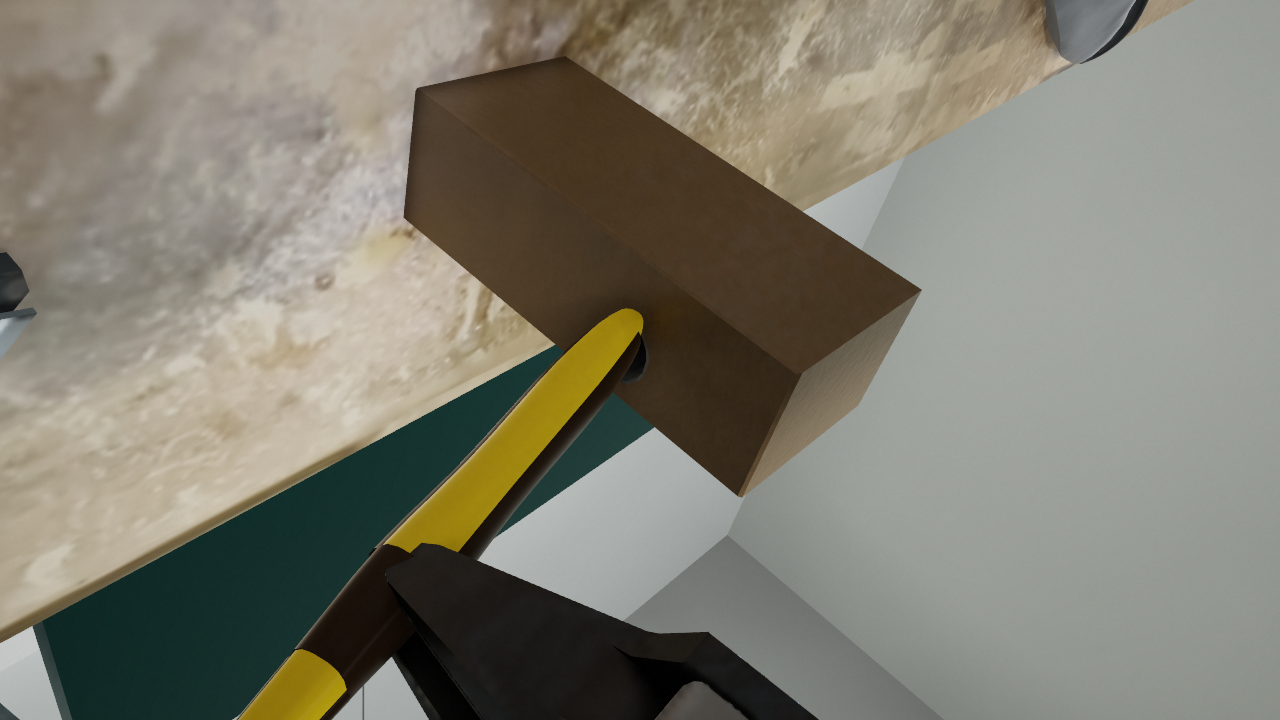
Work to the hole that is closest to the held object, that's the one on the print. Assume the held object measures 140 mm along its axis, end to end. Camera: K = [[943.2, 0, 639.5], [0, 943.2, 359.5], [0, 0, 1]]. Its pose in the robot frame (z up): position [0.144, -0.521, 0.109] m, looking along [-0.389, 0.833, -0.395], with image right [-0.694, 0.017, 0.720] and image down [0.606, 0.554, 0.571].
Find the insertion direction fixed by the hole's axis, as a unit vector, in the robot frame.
[-0.93, 0.36, 0.00]

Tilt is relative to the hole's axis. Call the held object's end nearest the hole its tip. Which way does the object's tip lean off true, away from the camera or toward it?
Away

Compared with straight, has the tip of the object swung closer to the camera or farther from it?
farther

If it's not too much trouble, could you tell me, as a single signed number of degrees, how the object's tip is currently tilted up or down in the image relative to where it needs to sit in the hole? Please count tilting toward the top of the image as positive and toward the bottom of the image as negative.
+14°

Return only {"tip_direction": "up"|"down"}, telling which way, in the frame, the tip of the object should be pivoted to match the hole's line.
{"tip_direction": "down"}

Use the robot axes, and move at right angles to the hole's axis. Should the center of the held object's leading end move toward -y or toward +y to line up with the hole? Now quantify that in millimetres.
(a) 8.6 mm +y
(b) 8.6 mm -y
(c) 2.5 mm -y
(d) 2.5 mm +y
a

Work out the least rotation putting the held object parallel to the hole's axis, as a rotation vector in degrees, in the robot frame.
[6, 16, 0]

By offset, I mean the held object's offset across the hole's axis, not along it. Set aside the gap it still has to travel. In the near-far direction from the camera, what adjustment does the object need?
Move it farther from the camera.

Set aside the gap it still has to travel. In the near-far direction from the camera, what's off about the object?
It's too near the camera.

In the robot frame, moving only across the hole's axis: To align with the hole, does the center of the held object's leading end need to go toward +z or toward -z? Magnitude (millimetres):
-z, 2.1 mm

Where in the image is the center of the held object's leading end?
(634, 320)

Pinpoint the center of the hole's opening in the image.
(621, 348)

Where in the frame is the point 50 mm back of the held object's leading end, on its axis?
(473, 503)

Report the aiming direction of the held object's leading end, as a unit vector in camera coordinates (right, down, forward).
[0.42, -0.51, 0.75]

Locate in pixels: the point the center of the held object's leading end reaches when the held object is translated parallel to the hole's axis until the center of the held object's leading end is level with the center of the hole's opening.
(642, 316)
